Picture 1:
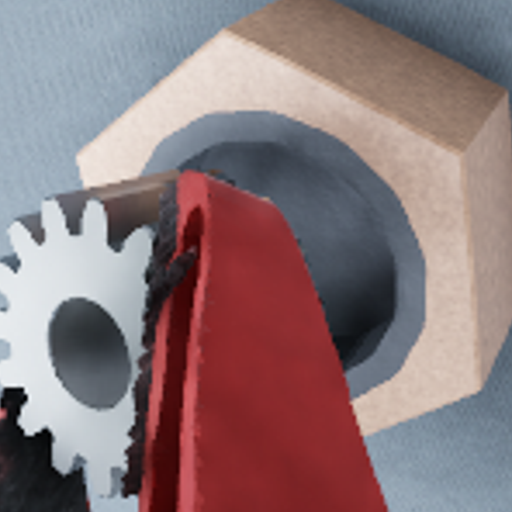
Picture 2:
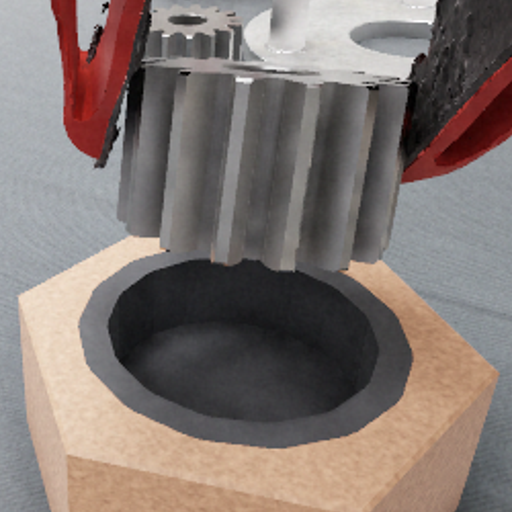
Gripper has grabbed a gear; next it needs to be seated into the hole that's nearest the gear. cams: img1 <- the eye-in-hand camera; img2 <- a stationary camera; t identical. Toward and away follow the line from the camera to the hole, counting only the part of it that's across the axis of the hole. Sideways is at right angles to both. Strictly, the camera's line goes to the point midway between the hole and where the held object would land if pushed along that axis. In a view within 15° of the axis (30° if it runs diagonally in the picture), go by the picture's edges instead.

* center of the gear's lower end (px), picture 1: (206, 307)
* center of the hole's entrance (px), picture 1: (269, 267)
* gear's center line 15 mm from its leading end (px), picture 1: (140, 333)
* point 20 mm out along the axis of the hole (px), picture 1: (212, 327)
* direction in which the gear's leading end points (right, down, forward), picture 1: [0.67, -0.26, 0.69]
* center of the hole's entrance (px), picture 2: (239, 328)
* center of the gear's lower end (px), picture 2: (247, 230)
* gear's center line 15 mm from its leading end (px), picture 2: (260, 138)
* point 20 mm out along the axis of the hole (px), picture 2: (249, 227)
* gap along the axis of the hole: 17.8 mm
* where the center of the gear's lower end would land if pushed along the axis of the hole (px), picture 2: (239, 319)
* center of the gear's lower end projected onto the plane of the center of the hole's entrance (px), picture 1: (257, 254)
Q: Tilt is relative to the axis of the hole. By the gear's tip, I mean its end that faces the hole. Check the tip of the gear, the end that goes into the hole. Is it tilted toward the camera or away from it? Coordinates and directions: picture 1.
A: Away from it
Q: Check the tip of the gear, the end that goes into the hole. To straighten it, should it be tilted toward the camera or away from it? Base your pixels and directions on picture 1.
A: Toward the camera
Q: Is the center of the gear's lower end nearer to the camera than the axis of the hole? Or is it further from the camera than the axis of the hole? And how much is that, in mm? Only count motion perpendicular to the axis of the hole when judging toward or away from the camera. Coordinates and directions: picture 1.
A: 0.2 mm nearer
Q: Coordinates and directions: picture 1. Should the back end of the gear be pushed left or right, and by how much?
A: Right, 15°
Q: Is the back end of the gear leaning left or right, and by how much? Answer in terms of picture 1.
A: Left, 15°
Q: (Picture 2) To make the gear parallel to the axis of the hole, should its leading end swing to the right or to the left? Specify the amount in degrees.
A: 2 degrees right
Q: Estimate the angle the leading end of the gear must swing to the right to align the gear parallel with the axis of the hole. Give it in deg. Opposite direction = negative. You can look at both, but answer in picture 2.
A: 2
